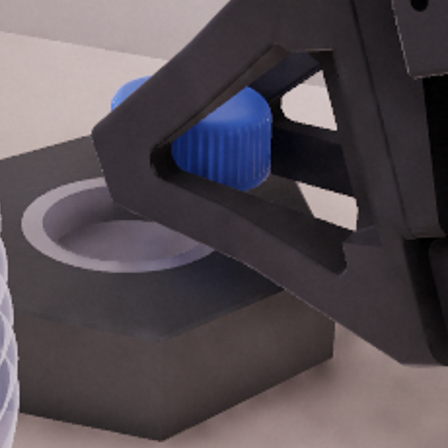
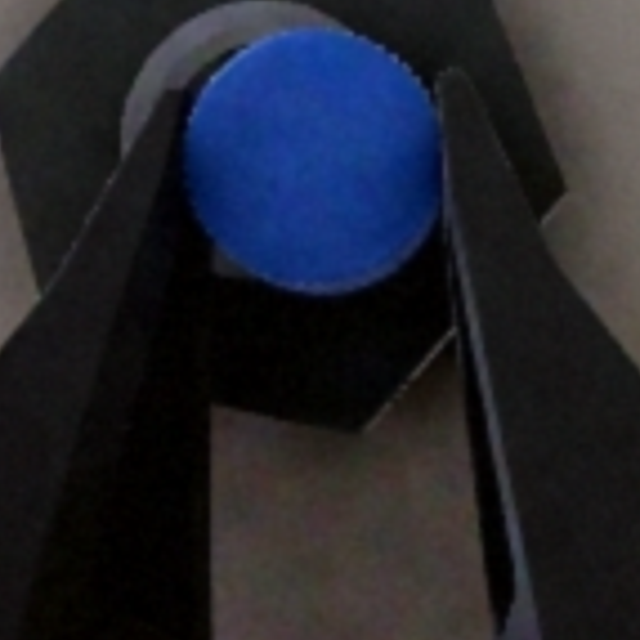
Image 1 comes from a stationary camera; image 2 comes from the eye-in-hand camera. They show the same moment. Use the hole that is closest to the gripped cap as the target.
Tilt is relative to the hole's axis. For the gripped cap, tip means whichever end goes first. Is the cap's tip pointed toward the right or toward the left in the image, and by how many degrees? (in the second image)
Toward the left, 3°
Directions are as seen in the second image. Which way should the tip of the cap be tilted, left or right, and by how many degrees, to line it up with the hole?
Right, 3 degrees
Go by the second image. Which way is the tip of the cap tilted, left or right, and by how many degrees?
Left, 3 degrees
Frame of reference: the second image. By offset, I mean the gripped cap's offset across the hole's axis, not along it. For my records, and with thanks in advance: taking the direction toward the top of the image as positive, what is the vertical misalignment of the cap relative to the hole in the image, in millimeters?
-5.9 mm
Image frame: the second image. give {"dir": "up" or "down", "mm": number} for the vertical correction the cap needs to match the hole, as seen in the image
{"dir": "up", "mm": 5.9}
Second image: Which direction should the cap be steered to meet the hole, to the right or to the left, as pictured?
It should be steered to the left.
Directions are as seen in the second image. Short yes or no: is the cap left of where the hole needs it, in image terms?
No
